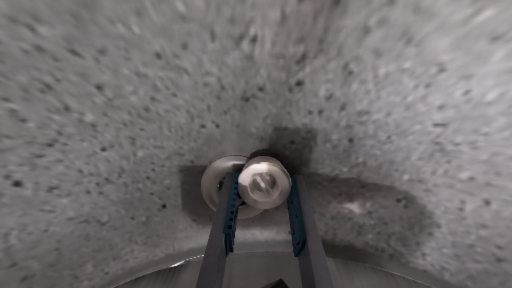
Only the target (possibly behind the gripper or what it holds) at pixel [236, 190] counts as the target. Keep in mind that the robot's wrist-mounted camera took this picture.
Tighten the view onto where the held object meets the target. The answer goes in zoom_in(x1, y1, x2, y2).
zoom_in(160, 38, 410, 288)
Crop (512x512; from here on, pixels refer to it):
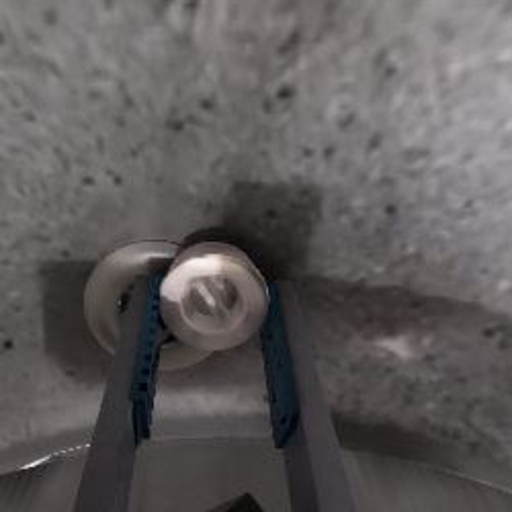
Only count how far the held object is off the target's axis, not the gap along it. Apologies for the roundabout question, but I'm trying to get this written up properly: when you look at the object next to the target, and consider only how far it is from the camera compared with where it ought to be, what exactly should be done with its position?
Move it farther from the camera
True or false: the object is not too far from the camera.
True
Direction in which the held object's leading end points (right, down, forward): [0.03, -0.30, 0.95]
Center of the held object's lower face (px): (212,281)
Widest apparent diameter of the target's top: 141 px
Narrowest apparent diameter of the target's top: 119 px
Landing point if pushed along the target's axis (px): (212,279)
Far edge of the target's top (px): (151,369)
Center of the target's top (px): (156,313)
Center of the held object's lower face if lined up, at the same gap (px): (156,315)
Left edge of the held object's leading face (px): (168,275)
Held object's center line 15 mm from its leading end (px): (213,303)
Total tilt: 1°
